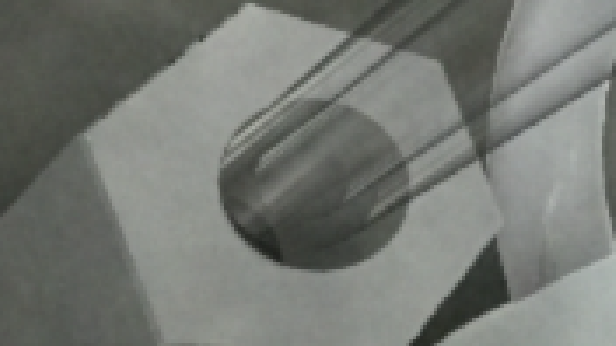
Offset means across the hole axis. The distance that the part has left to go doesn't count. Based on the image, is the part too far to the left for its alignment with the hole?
Yes

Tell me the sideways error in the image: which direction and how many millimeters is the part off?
Left, 1.7 mm

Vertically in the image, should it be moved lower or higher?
Higher
